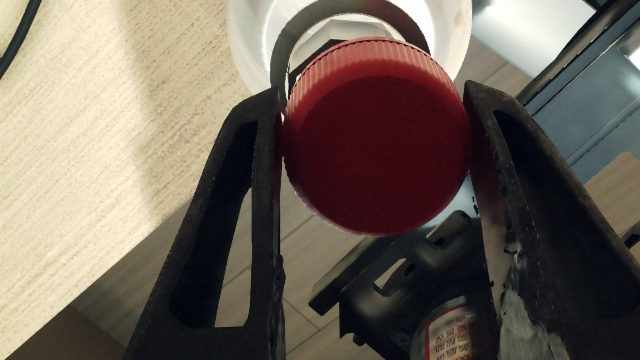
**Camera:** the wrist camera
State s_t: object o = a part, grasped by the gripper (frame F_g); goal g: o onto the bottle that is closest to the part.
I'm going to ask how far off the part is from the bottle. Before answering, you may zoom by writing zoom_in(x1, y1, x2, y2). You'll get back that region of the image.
zoom_in(220, 0, 550, 330)
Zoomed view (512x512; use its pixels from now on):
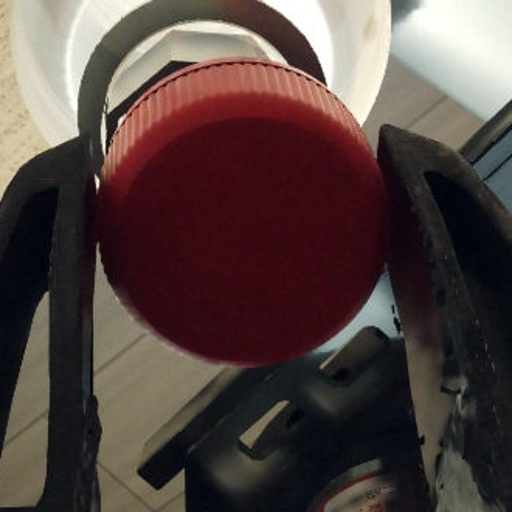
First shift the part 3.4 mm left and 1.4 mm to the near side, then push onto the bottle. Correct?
No. Swing the part's back end 4° to the far side, pivoting on its leading end. Then make that move, and guide it straight on.
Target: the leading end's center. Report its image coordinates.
[236, 191]
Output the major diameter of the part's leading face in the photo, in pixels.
272 px
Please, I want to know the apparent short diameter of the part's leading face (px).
256 px
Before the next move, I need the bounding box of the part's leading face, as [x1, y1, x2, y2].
[101, 56, 371, 313]
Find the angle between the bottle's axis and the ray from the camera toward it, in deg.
21°
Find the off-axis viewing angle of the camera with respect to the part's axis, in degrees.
19°
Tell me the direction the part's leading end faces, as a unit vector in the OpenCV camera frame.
[0.01, -0.39, 0.92]
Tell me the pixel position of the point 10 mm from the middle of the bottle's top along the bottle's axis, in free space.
[206, 193]
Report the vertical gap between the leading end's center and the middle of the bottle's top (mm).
6.7 mm
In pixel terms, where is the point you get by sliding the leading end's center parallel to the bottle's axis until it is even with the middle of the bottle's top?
[233, 169]
